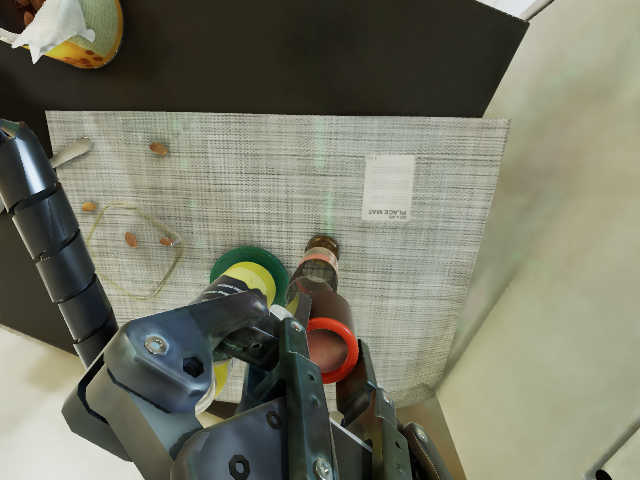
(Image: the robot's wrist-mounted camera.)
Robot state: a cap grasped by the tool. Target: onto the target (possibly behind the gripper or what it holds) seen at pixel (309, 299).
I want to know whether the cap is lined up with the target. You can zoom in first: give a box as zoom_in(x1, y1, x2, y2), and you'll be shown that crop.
zoom_in(280, 240, 410, 370)
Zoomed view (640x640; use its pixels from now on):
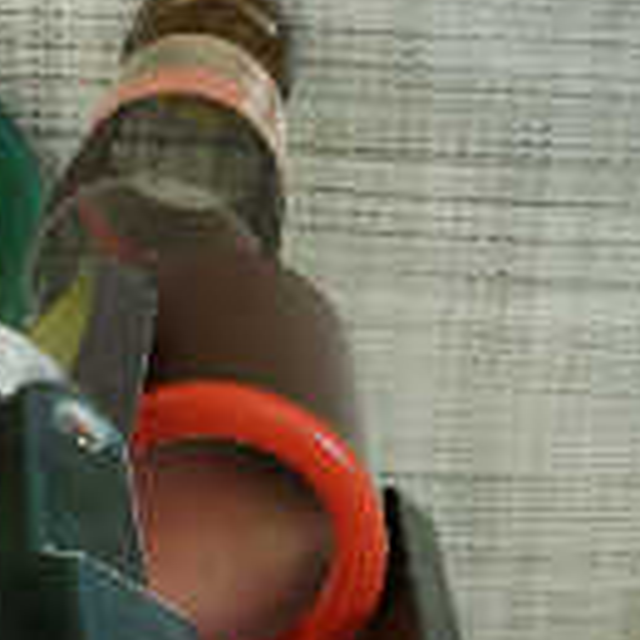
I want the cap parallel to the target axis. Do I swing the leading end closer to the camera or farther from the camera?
closer
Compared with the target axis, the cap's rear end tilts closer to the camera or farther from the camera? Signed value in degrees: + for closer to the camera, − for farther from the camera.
2
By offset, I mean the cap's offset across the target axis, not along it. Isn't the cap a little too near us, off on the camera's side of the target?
No
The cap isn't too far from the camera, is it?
Yes, it is.
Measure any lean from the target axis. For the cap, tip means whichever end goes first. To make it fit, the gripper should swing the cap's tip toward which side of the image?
Right
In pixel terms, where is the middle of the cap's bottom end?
[208, 386]
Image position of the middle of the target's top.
[145, 290]
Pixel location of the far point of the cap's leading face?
[174, 518]
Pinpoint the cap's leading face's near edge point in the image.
[243, 247]
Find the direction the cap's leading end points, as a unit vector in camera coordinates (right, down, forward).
[0.05, -0.22, 0.97]
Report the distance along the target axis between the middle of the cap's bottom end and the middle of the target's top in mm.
6.5 mm
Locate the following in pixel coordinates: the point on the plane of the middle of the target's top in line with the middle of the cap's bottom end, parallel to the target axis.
[213, 361]
